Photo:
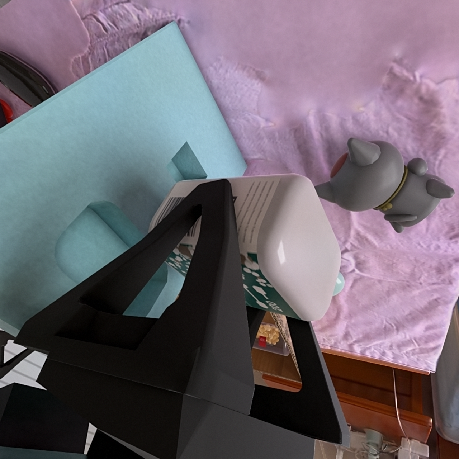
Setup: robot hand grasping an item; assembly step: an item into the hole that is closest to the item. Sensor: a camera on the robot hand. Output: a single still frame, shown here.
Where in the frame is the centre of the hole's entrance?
x=120, y=263
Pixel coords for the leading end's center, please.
x=200, y=241
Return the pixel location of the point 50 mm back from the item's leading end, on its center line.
x=288, y=251
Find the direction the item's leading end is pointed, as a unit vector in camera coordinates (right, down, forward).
[-0.79, -0.06, 0.62]
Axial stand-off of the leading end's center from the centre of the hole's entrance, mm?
33 mm
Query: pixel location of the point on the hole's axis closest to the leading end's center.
x=166, y=264
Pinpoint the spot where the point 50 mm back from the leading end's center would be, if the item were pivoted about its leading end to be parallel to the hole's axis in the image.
x=292, y=236
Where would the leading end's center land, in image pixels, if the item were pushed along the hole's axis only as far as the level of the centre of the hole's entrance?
x=156, y=243
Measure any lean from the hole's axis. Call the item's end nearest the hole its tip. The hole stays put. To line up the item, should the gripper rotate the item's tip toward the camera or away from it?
Rotate the tip 4° toward the camera.
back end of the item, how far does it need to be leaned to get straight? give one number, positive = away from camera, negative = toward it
+4°
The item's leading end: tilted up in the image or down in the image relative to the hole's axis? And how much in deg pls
Up, 7°
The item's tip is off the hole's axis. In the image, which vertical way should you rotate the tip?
Down
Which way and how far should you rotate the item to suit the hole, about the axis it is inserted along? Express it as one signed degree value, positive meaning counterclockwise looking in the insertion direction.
-9°
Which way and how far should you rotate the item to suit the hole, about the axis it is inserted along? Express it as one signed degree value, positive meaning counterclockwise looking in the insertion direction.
-9°
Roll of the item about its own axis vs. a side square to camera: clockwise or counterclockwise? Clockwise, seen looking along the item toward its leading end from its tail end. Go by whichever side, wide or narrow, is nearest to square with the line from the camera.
Clockwise
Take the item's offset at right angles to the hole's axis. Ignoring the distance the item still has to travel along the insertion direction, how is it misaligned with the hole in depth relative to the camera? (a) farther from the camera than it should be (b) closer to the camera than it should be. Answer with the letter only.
a
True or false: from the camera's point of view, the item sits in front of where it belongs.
False
